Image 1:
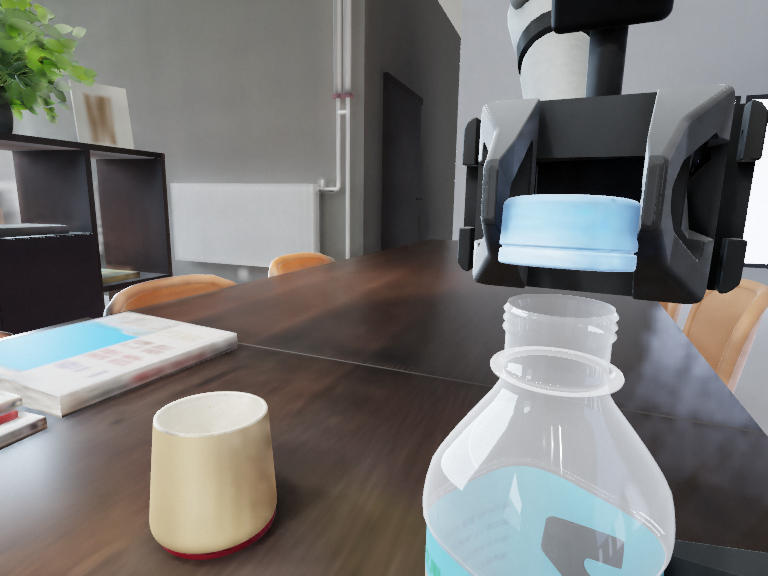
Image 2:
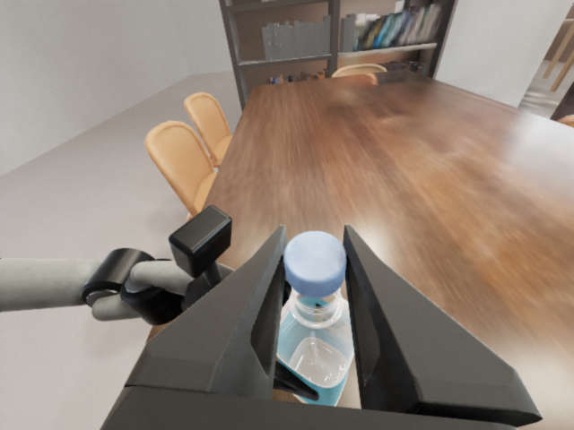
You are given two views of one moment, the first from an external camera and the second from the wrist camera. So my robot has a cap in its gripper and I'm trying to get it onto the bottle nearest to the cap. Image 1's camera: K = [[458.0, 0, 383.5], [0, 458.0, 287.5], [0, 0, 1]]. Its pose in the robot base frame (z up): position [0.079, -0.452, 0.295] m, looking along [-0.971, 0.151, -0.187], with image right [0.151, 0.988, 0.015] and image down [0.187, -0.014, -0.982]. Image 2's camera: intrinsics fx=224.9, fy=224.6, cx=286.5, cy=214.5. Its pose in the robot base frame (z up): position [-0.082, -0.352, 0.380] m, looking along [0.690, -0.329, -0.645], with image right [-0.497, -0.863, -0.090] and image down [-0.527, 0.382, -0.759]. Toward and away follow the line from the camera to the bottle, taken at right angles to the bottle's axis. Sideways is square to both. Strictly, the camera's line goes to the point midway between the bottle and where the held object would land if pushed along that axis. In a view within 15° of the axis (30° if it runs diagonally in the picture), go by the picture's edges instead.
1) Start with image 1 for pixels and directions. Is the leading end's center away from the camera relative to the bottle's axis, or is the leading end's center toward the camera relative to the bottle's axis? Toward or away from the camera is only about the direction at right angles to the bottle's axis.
Toward
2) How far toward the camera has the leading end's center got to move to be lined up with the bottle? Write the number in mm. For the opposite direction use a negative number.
-2.3
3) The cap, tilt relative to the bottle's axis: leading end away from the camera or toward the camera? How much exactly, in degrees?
Toward, 5°
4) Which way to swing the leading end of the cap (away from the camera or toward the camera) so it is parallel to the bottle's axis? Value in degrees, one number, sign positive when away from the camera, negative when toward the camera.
5
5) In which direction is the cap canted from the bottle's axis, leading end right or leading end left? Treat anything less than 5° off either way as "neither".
neither
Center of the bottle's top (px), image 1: (559, 306)
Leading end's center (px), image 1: (563, 266)
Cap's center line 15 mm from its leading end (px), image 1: (569, 203)
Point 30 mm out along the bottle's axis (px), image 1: (570, 183)
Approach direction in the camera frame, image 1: [-0.01, 0.98, 0.19]
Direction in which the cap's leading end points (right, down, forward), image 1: [-0.06, 0.99, 0.11]
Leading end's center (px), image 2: (314, 270)
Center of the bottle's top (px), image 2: (315, 285)
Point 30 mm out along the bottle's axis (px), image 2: (315, 249)
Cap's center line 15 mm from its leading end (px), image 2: (314, 254)
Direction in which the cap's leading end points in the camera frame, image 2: [0.10, 0.70, 0.71]
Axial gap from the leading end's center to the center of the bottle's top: 10.4 mm
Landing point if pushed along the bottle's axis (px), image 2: (315, 281)
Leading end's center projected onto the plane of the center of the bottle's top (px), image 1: (559, 308)
